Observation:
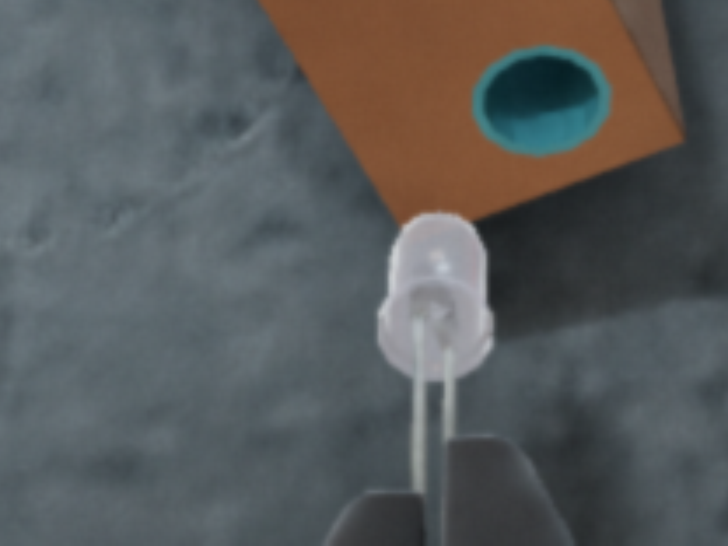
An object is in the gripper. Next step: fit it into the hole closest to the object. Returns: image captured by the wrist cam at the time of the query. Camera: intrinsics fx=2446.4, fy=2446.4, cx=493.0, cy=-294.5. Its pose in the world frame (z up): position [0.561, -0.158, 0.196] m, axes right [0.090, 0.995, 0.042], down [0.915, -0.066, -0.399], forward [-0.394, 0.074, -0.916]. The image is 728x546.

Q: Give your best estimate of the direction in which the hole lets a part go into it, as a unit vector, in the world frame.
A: [-0.80, 0.05, -0.60]
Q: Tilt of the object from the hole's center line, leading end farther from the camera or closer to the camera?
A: Farther
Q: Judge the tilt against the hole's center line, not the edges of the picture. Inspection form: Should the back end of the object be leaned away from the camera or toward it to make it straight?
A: The back end should be leaned 8.0° away from the camera.
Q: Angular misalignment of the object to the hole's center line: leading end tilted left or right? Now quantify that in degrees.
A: Right, 2.9 degrees
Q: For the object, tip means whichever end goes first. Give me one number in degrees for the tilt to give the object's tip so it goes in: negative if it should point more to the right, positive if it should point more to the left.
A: +2.9°
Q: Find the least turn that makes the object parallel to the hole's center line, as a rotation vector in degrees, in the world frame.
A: [-2, 8, 3]
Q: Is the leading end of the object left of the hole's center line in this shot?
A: Yes
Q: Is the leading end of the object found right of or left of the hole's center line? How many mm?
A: Left, 6 mm
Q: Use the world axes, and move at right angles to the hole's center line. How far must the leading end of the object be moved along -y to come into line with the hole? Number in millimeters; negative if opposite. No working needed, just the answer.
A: -6
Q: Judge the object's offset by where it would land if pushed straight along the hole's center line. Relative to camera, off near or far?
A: Far
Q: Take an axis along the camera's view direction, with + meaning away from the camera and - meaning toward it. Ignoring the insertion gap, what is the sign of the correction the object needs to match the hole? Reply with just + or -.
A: -
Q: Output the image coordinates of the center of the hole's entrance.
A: [541, 101]
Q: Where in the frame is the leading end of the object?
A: [439, 234]
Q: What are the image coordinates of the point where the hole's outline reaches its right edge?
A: [600, 96]
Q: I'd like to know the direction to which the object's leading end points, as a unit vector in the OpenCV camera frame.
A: [0.01, -0.38, 0.93]
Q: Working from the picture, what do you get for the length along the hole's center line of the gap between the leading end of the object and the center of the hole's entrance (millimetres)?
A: 7 mm
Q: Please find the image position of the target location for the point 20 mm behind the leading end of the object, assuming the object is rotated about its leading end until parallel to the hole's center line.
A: [454, 537]
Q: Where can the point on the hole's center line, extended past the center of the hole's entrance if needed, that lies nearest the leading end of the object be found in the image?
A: [551, 189]
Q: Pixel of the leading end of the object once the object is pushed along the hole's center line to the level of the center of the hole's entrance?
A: [435, 145]
